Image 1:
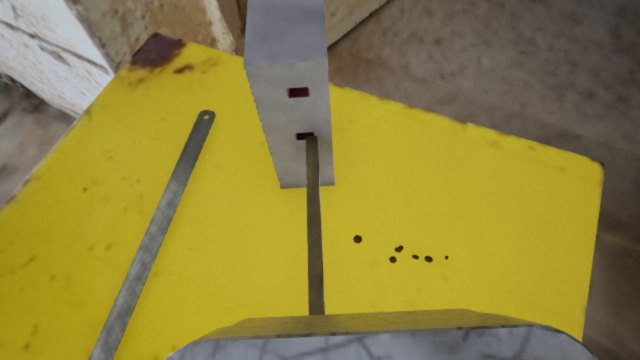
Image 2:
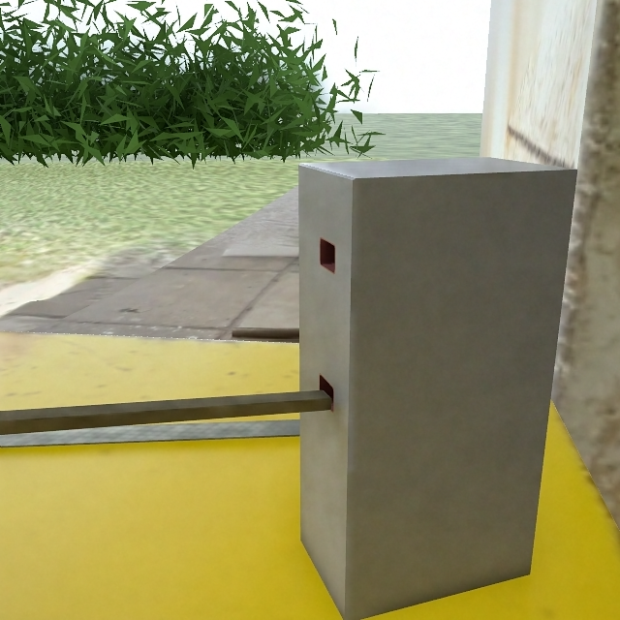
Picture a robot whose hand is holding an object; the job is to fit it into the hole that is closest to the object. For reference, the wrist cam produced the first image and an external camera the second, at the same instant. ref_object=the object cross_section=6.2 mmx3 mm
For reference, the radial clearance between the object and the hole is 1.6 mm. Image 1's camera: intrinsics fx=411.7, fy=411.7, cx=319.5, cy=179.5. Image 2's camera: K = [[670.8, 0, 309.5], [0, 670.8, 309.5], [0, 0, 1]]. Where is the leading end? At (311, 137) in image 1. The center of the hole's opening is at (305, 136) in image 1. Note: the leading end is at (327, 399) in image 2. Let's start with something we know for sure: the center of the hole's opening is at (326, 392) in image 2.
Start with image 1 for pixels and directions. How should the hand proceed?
Swing the object's tail end 5 degrees away from the camera, pivoting on its leading end. Roll it 3 degrees clockwise, as seen from its tail end. Shift the object 3 mm left. Then slide it straight in.
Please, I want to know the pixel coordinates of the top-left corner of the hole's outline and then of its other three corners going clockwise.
(295, 133), (313, 132), (314, 139), (296, 140)
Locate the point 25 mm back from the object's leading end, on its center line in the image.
(312, 177)
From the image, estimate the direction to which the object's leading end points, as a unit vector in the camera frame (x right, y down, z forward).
[-0.03, -0.83, 0.56]
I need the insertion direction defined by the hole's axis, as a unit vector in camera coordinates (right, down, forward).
[-0.04, -0.87, 0.49]
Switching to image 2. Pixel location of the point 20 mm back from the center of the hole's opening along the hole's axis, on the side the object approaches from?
(244, 404)
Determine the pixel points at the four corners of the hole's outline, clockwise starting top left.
(319, 373), (333, 388), (333, 412), (319, 396)
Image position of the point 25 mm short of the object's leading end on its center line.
(222, 407)
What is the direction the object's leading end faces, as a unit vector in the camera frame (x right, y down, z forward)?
[0.94, -0.02, 0.34]
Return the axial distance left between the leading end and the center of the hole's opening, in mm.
1
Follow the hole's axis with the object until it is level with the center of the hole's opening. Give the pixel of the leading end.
(331, 399)
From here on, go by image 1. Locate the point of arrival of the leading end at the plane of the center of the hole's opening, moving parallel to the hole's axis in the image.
(311, 136)
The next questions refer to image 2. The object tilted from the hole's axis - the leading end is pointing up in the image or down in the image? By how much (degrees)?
4 degrees down
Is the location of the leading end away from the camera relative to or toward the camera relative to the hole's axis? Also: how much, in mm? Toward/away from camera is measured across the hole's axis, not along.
3 mm toward
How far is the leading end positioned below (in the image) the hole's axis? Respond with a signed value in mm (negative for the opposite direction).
2
